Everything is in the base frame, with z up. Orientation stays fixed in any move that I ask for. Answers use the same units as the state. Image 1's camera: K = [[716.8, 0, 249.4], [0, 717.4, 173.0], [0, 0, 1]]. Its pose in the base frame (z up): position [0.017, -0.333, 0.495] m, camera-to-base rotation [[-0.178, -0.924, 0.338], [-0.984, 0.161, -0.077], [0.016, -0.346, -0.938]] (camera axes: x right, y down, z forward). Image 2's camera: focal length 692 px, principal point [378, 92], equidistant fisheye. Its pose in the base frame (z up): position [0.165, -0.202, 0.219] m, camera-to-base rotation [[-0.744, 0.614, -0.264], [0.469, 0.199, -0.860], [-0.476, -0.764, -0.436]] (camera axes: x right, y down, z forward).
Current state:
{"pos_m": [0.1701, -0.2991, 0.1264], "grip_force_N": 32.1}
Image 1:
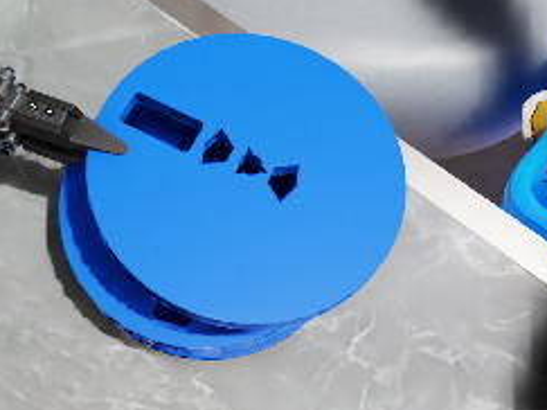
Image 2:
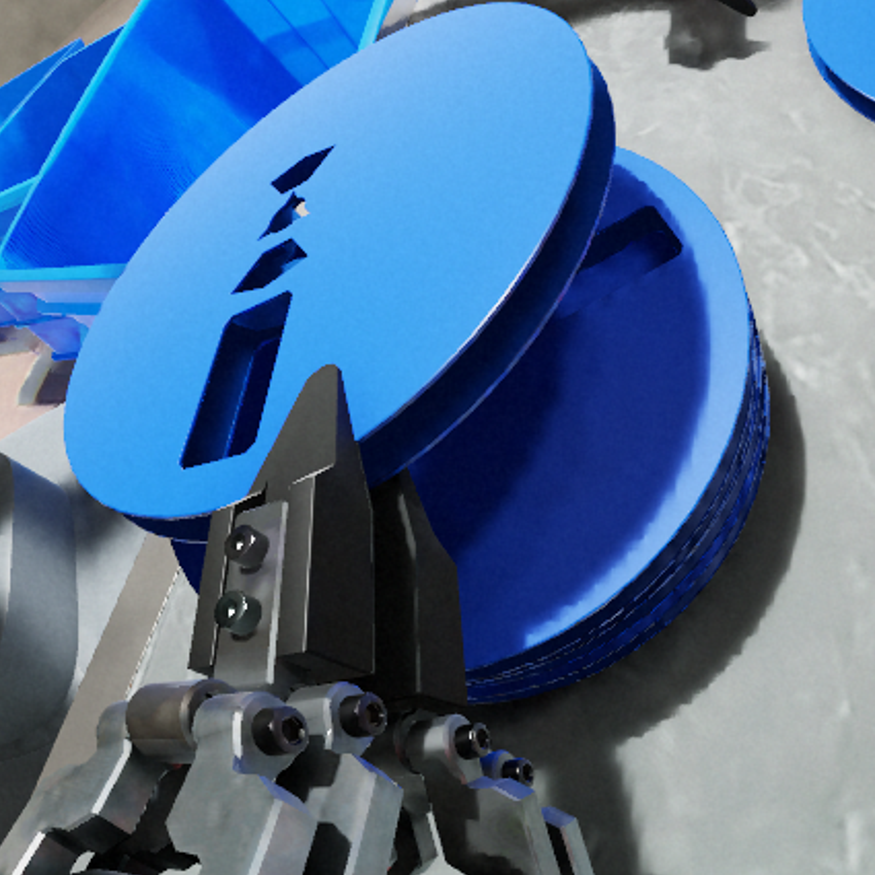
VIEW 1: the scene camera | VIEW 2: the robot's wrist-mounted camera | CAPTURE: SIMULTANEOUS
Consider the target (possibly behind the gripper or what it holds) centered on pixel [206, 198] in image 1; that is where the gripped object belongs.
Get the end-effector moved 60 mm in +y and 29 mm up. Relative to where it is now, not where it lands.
[0.0000, 0.0600, 0.0290]

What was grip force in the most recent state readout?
32.1 N
